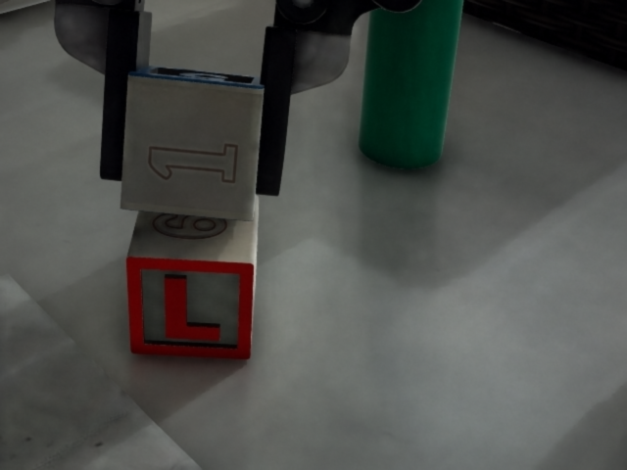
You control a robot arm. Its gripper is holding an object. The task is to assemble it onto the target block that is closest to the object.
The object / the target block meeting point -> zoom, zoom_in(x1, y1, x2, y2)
zoom_in(0, 0, 360, 360)
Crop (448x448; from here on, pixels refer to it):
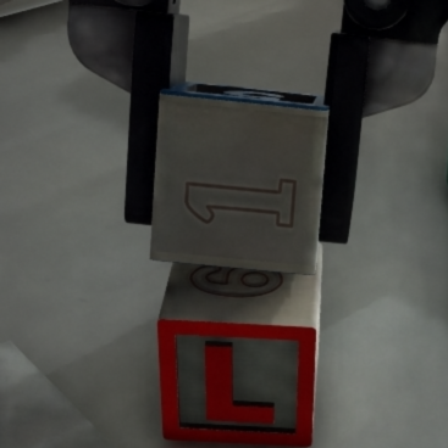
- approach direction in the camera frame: [-0.07, 0.83, 0.56]
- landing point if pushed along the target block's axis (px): (239, 287)

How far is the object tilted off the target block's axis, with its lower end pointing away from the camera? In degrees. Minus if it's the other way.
-22
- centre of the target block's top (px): (244, 278)
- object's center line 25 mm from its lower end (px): (250, 118)

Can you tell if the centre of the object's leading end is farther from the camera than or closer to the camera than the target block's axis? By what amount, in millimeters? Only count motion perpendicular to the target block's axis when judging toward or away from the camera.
closer, 3 mm

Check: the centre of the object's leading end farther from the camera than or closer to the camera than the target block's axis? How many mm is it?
closer, 3 mm

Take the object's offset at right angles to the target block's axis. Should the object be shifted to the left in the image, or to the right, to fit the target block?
It should be shifted to the right.

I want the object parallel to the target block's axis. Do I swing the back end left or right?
left

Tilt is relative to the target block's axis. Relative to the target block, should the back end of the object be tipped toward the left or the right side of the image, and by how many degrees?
Toward the left side, 4 degrees
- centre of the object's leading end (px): (239, 252)
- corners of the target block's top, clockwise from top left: (178, 233), (323, 240), (317, 327), (156, 319)
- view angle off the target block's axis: 56 degrees
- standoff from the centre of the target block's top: 8 mm
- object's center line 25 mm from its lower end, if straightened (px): (239, 133)
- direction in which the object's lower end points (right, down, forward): [-0.10, 0.97, 0.21]
